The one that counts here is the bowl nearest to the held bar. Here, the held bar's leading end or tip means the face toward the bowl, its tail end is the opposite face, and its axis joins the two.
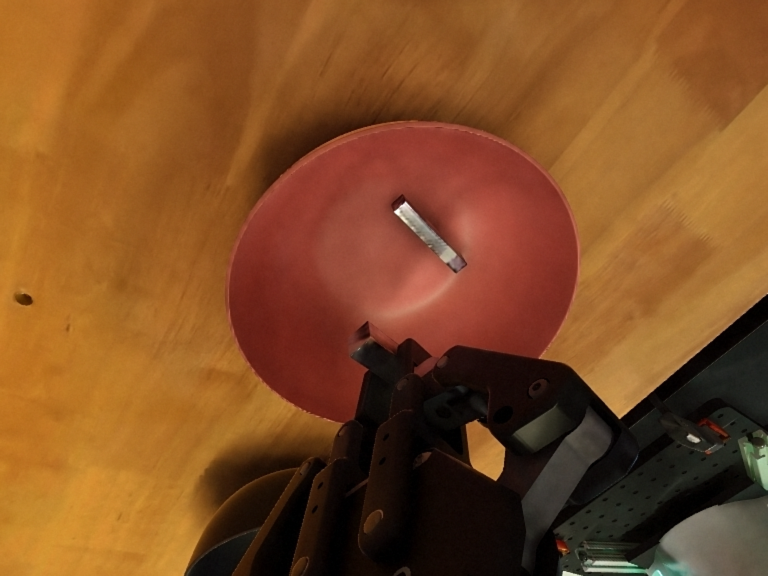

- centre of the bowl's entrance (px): (410, 308)
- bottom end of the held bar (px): (401, 362)
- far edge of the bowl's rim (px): (442, 418)
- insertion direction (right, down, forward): [-0.15, -0.53, 0.84]
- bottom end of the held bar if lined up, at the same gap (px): (418, 331)
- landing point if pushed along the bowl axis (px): (394, 337)

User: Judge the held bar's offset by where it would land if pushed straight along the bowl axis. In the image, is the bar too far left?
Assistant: Yes

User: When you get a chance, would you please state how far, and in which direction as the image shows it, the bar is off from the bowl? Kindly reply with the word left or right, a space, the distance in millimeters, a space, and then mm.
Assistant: left 11.6 mm

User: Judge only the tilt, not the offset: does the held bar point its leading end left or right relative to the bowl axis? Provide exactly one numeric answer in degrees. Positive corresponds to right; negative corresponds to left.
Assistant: 1

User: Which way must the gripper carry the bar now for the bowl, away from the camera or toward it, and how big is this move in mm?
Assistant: Toward the camera, 14.5 mm.

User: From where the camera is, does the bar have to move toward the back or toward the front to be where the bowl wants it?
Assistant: front
